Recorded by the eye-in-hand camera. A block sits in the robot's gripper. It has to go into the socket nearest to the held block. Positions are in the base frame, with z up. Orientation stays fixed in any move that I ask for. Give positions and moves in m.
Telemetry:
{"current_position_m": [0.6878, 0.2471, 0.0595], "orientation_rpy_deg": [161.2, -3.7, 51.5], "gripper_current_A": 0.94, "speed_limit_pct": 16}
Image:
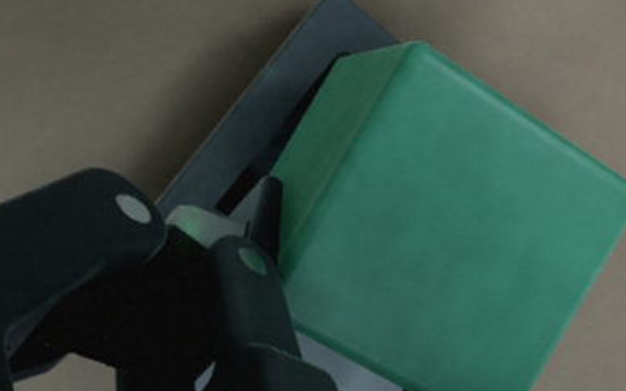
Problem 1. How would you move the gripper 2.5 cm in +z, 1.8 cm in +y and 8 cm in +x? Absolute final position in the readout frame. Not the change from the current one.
[0.7678, 0.2651, 0.0845]
